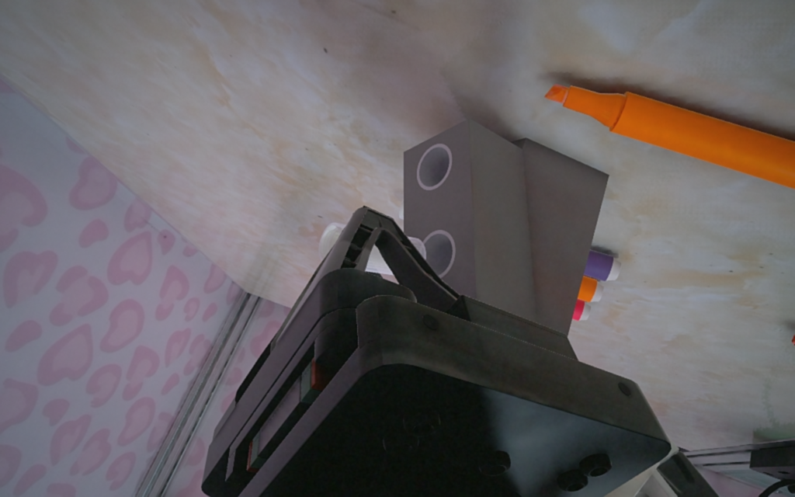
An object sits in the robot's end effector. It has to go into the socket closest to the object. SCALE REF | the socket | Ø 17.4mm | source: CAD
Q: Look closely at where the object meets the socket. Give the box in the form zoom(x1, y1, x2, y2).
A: zoom(300, 190, 520, 410)
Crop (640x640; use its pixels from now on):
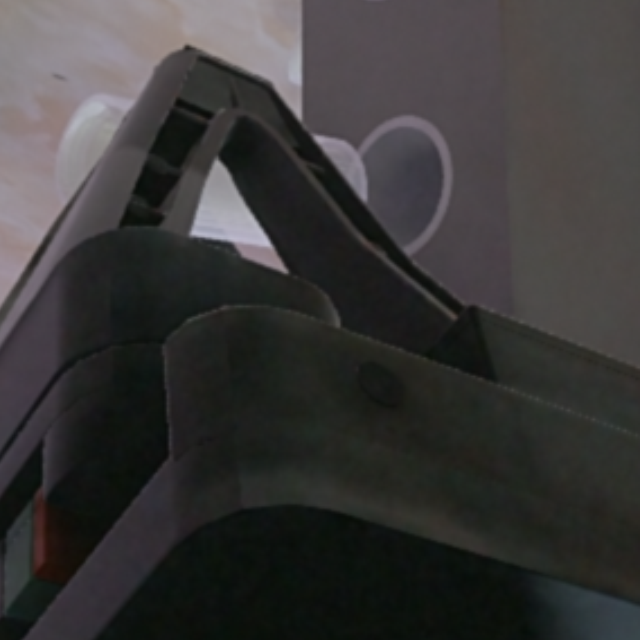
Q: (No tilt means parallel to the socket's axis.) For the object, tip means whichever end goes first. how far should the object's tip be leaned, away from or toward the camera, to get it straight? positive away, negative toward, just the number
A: +2°
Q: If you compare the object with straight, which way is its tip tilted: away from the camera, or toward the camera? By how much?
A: Toward the camera, 2 degrees
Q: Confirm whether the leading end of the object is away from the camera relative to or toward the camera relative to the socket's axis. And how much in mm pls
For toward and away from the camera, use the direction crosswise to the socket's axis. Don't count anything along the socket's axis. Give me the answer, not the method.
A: Toward, 2 mm
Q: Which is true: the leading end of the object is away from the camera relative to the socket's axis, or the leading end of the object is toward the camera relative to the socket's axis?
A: Toward
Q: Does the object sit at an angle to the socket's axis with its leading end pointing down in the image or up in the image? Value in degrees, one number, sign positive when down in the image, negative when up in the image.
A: -5
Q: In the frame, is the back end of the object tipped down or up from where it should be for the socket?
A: down
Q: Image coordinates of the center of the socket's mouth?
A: (395, 188)
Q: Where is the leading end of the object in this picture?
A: (328, 196)
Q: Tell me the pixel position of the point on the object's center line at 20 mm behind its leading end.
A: (204, 176)
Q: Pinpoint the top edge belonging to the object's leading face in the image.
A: (340, 139)
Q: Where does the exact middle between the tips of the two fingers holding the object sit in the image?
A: (183, 143)
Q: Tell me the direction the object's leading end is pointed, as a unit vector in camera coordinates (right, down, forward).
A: [0.78, 0.13, 0.62]
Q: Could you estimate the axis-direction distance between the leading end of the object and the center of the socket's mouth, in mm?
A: 14 mm
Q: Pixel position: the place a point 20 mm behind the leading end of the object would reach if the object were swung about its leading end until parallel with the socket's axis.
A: (211, 164)
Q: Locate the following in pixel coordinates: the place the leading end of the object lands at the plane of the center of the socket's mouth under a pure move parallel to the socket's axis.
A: (400, 216)
